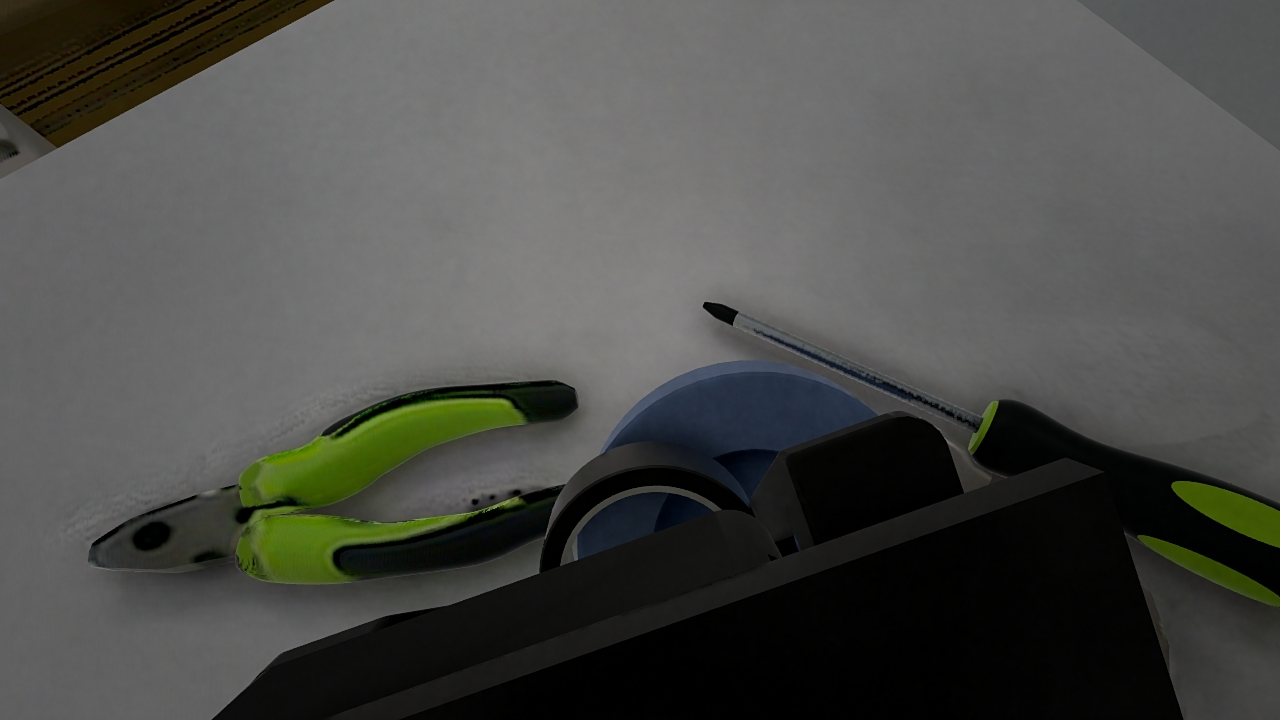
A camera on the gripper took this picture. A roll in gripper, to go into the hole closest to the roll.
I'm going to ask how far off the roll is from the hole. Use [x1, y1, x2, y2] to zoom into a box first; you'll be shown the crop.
[380, 10, 1090, 720]
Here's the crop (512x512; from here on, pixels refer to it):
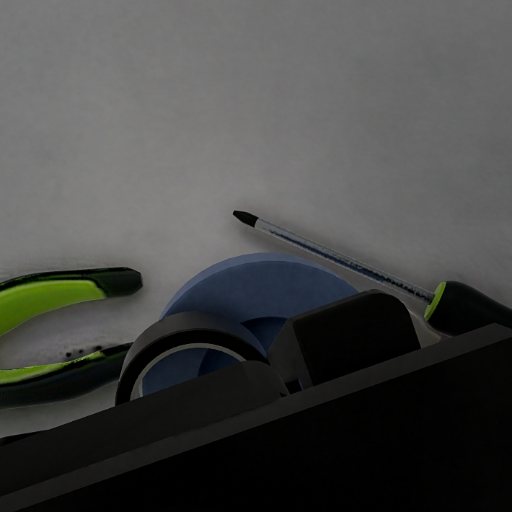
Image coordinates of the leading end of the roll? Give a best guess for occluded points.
x=196, y=382
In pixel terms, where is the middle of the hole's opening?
x=270, y=388
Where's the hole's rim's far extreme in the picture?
x=276, y=456
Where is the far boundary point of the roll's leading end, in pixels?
x=204, y=451
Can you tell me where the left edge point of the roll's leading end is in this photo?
x=121, y=391
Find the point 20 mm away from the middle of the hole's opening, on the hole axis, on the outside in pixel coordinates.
x=277, y=414
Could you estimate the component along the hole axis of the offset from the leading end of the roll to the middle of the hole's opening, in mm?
7 mm
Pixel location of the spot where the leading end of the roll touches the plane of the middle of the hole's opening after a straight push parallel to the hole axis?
x=196, y=375
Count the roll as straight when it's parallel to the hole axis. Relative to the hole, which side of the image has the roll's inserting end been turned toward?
Left
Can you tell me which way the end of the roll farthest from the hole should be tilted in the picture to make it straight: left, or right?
Left
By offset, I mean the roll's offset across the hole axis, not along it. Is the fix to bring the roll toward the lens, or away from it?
Away from the lens, 7 mm.
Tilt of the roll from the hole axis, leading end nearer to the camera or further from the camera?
Nearer
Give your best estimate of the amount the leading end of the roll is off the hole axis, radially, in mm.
26 mm
